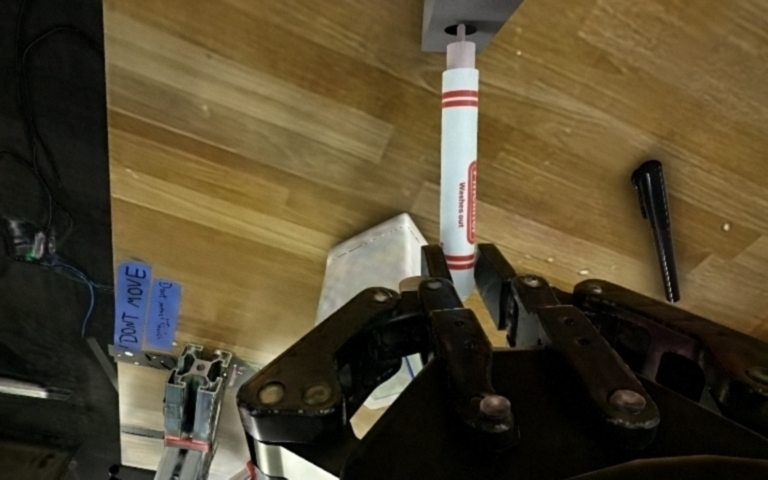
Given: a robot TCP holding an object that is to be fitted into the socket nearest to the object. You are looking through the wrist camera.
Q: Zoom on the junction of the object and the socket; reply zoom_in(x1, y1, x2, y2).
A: zoom_in(380, 0, 530, 150)
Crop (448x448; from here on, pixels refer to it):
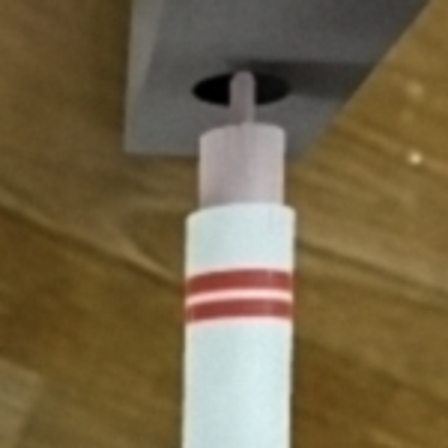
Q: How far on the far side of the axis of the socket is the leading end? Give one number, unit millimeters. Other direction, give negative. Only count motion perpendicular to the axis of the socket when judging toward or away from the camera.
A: -7.3
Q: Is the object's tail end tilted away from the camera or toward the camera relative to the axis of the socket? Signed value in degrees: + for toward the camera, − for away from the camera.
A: -1
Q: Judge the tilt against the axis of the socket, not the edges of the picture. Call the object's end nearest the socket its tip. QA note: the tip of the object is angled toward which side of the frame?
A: Left
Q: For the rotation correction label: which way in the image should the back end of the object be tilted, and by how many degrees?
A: Left, 4°
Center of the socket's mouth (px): (241, 90)
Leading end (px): (243, 71)
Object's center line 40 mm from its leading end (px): (236, 391)
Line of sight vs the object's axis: 73°
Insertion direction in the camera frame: [0.04, -0.98, -0.20]
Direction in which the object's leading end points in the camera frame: [-0.02, -0.98, -0.20]
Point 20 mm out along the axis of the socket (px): (229, 246)
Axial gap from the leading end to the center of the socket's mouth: 0.0 mm
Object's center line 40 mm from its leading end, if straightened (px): (218, 391)
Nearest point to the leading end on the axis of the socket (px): (241, 90)
